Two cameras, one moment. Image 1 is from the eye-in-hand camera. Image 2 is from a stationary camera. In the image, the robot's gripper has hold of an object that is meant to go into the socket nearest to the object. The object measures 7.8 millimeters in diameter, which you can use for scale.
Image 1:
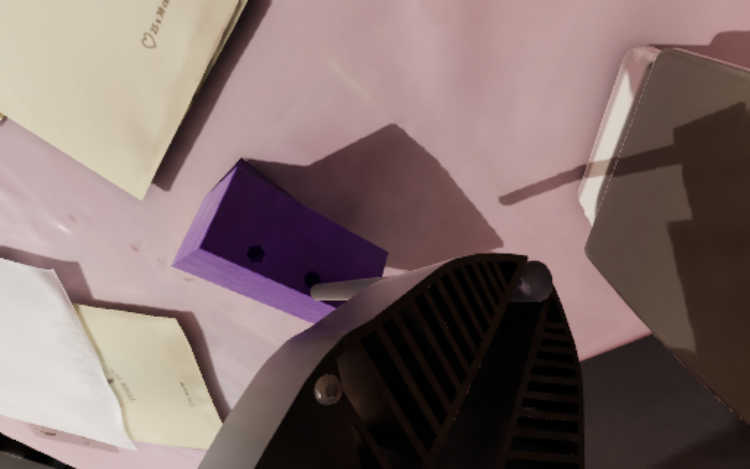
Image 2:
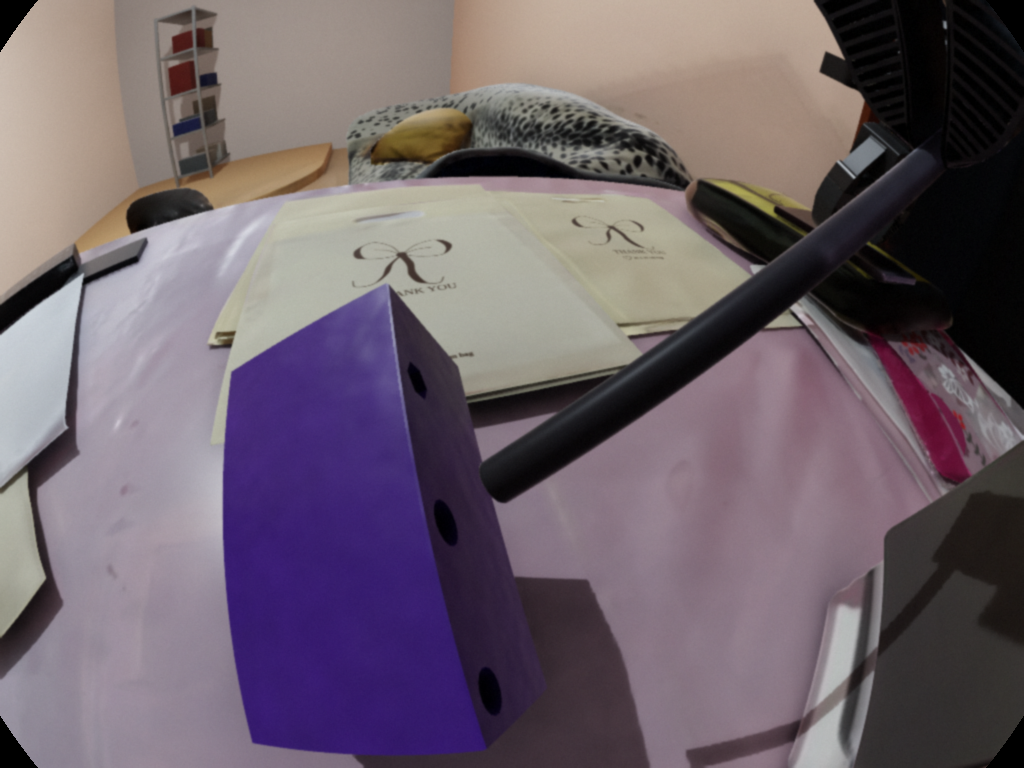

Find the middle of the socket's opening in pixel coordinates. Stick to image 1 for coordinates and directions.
(312, 280)
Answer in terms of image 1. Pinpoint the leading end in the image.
(317, 292)
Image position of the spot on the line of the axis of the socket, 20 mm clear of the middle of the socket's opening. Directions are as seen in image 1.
(332, 275)
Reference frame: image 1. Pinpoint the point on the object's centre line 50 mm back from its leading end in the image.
(356, 290)
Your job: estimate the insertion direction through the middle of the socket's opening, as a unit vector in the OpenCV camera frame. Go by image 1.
[-0.60, 0.20, 0.78]
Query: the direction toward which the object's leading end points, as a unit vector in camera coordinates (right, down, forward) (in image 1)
[-0.42, 0.14, 0.90]
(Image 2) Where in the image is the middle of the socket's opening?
(446, 522)
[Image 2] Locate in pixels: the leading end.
(490, 485)
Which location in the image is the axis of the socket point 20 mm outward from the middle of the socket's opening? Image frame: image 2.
(544, 489)
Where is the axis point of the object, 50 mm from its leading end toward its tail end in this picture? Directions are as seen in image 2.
(742, 313)
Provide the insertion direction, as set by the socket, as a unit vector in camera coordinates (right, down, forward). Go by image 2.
[-0.92, 0.37, 0.12]
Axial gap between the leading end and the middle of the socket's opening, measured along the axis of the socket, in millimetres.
12.8 mm
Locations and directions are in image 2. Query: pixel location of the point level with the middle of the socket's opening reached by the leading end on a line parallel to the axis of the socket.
(423, 508)
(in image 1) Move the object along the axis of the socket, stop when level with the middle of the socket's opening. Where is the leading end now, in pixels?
(305, 294)
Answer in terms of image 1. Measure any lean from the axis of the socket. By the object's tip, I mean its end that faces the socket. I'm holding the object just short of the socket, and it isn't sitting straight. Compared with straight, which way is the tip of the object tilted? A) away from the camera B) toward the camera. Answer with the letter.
A
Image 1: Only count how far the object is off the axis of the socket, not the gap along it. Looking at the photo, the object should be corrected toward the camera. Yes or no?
No
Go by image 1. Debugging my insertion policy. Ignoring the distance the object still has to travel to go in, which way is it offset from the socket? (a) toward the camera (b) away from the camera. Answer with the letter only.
a
